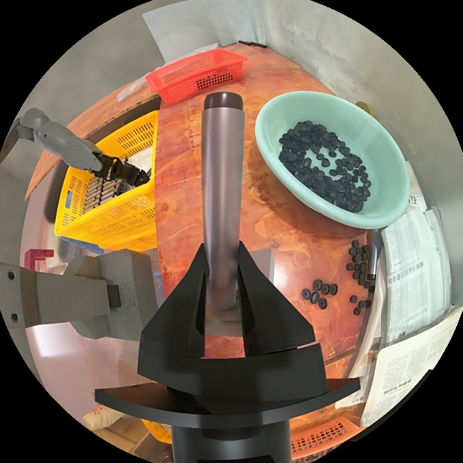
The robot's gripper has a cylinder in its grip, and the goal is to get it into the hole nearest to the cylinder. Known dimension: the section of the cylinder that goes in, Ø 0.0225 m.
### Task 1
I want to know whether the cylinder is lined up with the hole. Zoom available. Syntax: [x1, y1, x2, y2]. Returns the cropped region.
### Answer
[130, 190, 280, 340]
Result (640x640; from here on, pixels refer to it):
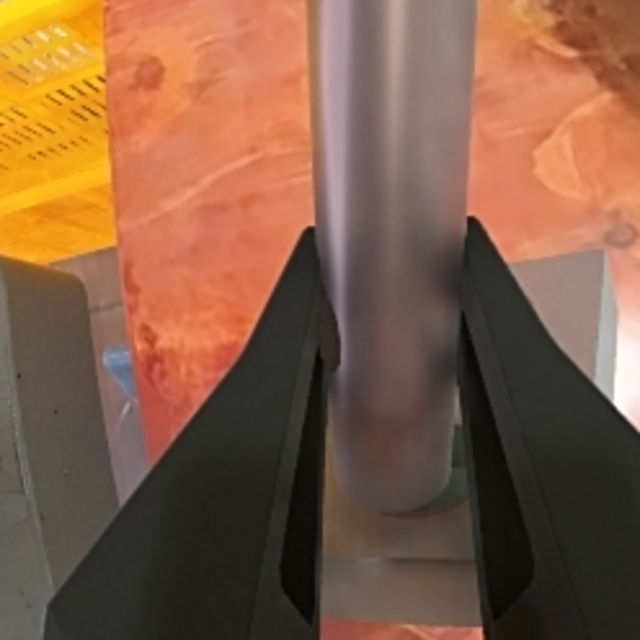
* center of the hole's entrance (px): (427, 465)
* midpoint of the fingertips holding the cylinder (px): (389, 245)

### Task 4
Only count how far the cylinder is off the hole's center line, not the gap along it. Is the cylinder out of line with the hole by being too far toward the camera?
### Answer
Yes

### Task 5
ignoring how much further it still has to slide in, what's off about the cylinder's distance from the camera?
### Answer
it's too close
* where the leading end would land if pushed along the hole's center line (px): (402, 488)
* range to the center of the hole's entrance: 15.1 cm

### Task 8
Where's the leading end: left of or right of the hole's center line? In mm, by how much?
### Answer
left, 6.5 mm

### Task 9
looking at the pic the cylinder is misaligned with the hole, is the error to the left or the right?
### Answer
to the left
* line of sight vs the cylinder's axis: 40 degrees

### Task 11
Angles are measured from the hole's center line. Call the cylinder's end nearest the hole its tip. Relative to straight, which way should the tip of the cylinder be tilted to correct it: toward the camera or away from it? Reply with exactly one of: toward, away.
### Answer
toward
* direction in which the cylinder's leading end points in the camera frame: [-0.03, 0.89, 0.45]
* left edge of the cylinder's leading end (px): (336, 479)
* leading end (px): (392, 467)
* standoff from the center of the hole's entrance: 6.1 mm

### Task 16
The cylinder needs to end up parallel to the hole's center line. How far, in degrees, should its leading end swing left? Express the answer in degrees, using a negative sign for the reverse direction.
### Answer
-15

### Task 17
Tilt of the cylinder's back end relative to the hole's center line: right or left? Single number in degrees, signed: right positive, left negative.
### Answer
15
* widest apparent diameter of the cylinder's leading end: 115 px
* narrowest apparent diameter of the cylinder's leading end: 85 px
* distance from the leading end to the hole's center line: 7.5 mm
